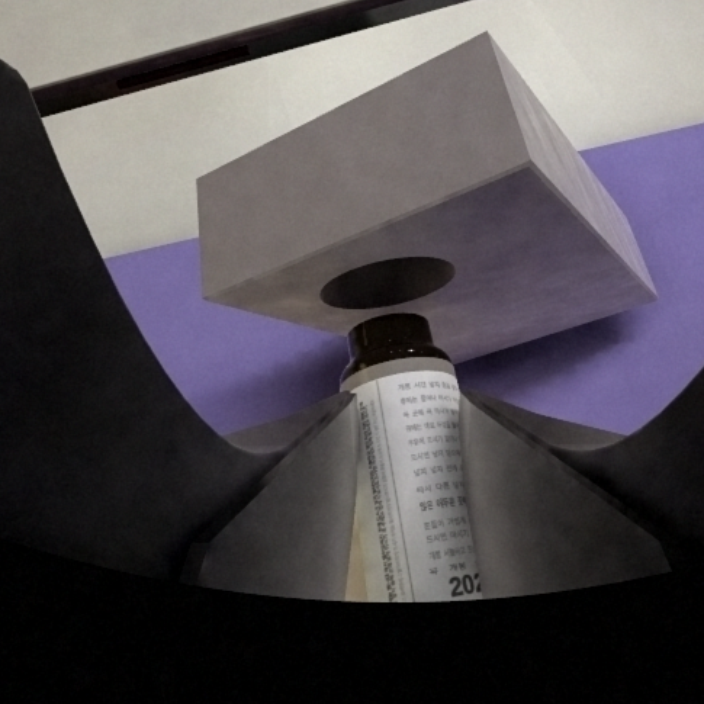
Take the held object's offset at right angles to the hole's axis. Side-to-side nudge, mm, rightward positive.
2 mm
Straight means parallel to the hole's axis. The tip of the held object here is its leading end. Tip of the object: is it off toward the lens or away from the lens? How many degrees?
Away from the lens, 7.4°
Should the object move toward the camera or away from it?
toward
